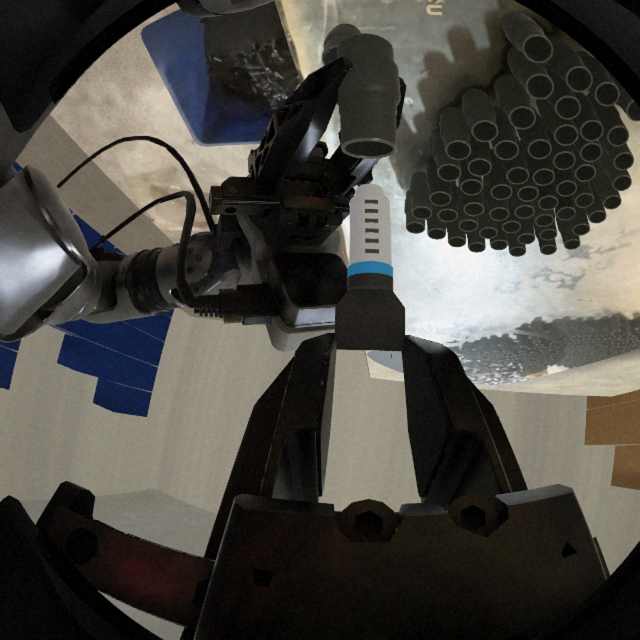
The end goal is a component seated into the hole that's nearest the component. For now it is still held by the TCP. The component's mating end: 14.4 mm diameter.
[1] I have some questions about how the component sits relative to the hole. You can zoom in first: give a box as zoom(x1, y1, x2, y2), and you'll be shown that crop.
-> zoom(220, 80, 500, 360)
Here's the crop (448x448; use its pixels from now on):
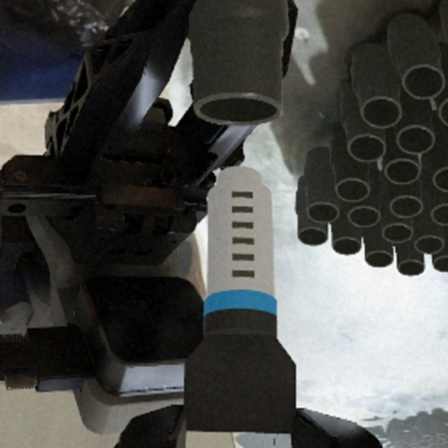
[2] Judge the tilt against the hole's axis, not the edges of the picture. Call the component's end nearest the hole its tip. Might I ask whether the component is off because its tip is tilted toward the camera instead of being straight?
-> No
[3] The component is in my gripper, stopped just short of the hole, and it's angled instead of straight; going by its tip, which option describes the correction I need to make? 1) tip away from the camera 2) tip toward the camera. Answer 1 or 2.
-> 2
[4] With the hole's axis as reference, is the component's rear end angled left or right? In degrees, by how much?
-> right, 1 degree
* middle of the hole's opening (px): (238, 112)
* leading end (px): (239, 176)
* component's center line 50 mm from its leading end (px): (239, 393)
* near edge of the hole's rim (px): (237, 98)
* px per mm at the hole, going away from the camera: 1.4
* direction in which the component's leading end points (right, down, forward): [0.04, -0.99, 0.11]
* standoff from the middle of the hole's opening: 15.9 mm
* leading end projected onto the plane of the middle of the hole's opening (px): (238, 113)
